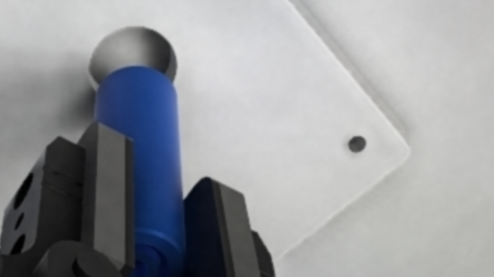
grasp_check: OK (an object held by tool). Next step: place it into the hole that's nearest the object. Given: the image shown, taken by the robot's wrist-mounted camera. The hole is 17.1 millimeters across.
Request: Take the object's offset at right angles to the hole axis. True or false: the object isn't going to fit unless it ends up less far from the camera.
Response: True
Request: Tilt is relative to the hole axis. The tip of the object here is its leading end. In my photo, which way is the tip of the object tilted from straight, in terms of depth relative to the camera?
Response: Toward the camera
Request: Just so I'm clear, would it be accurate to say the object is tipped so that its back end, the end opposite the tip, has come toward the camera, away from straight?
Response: No
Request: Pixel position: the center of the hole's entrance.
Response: (132, 68)
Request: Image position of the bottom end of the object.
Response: (136, 99)
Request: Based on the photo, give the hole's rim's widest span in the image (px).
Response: 88
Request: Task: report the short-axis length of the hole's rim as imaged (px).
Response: 80
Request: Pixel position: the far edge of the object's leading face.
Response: (148, 131)
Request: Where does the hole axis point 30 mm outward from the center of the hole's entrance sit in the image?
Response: (154, 132)
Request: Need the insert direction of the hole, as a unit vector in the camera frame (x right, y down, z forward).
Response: [-0.12, -0.35, 0.93]
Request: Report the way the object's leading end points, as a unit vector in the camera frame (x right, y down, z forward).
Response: [0.01, -0.51, 0.86]
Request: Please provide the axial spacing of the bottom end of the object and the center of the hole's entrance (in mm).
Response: 2
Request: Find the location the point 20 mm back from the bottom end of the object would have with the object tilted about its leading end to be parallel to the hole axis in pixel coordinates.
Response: (150, 143)
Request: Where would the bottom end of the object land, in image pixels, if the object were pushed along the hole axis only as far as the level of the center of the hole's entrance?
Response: (134, 94)
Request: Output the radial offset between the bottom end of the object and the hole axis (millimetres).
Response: 6
